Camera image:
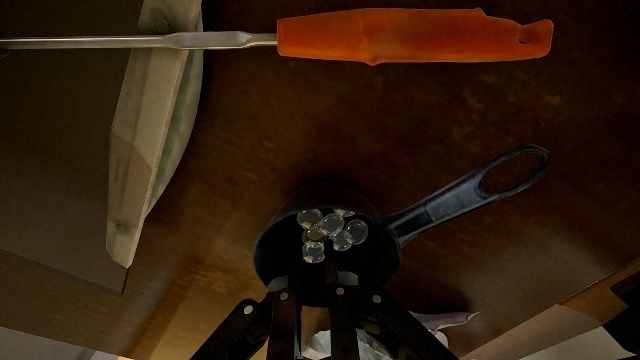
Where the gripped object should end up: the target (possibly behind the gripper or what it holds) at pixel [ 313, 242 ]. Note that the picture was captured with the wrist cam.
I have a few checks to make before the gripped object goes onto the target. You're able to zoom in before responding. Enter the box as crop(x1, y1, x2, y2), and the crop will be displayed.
crop(260, 190, 360, 290)
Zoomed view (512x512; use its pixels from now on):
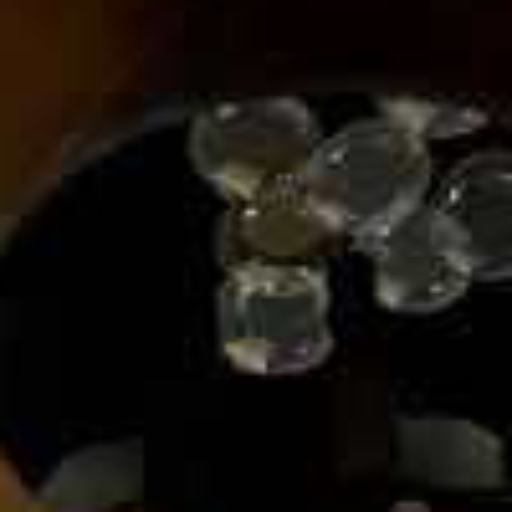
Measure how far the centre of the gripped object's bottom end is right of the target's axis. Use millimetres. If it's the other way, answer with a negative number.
0.2
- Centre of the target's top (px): (276, 270)
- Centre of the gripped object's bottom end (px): (275, 300)
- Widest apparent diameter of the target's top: 78 px
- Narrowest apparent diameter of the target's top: 57 px
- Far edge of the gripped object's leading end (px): (272, 342)
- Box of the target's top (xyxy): [237, 241, 315, 298]
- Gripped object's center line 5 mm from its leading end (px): (276, 328)
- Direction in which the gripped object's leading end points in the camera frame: [-0.04, -0.54, 0.84]
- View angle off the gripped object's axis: 49°
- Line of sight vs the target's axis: 45°
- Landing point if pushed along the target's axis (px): (277, 272)
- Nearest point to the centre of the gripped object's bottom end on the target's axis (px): (274, 298)
